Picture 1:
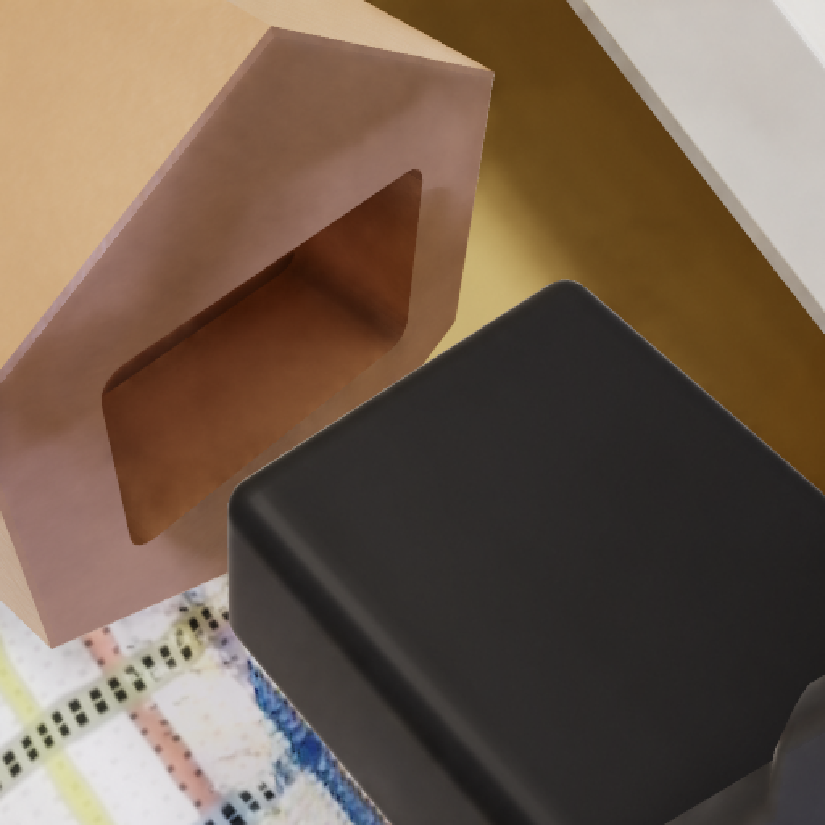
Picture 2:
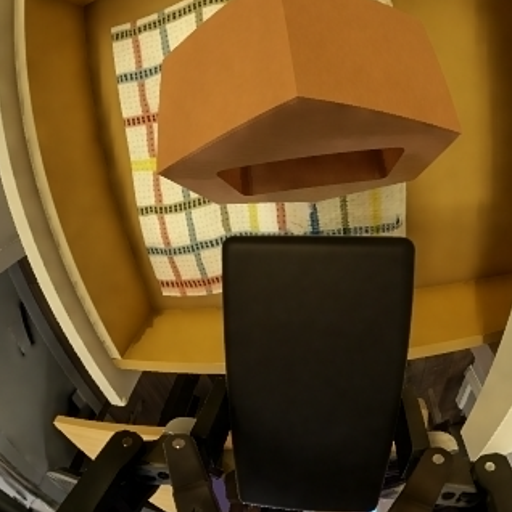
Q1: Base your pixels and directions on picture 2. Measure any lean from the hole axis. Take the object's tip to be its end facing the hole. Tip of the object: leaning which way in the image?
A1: Right
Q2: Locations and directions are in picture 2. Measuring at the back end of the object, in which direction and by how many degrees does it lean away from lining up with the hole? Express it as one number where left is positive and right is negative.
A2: +7°
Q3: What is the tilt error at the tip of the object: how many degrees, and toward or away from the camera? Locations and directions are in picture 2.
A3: 5° toward the camera
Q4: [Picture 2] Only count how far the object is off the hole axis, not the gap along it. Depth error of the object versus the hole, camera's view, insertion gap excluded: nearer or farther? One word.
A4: farther
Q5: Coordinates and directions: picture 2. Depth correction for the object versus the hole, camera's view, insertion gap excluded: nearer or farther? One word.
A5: nearer
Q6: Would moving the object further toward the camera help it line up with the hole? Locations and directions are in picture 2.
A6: Yes
